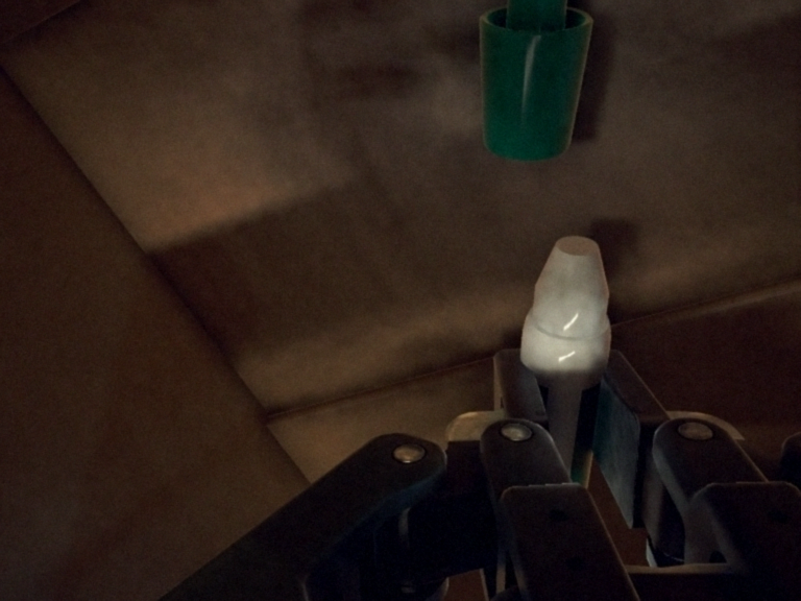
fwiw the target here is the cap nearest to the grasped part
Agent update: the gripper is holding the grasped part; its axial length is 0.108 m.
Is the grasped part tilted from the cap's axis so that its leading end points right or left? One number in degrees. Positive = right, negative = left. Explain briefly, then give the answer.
Leading end at (577, 245)
30 mm back along its center line: (562, 370)
If it were straight, that would be at (561, 366)
The difference has a component of 0.7 px right
At about 4.8 px/mm, that's 0.7 / 4.8 = 0.1 mm
Its rear end leans asin(0.1 / 30) = 0° that way
=> 0
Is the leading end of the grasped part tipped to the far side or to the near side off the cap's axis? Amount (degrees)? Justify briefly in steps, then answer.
Leading end at (577, 245)
30 mm back along its center line: (562, 370)
If it were straight, that would be at (561, 366)
The difference has a component of 4.3 px to the near side
At about 2.99 px/mm, that's 4.3 / 2.99 = 1.4 mm
Its rear end leans asin(1.4 / 30) = 3° that way, so its leading end points to the far side
=> far side, 3°
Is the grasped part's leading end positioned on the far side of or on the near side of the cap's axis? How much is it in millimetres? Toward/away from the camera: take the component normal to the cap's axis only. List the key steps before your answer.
Leading end at (577, 245), cap at (526, 143)
Gap along the axis ≈ 16.9 mm
Pushed straight in, it lands at (587, 163)
Its miss has a component of 16.7 px to the near side
Scale that way ≈ 2.22 px/mm
Offset = 16.7 / 2.22 = 7.5 mm
=> near side, 7.5 mm
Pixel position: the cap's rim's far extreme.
(528, 128)
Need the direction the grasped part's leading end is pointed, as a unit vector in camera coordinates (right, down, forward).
[-0.02, -0.85, -0.53]
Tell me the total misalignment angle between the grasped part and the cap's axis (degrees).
3°
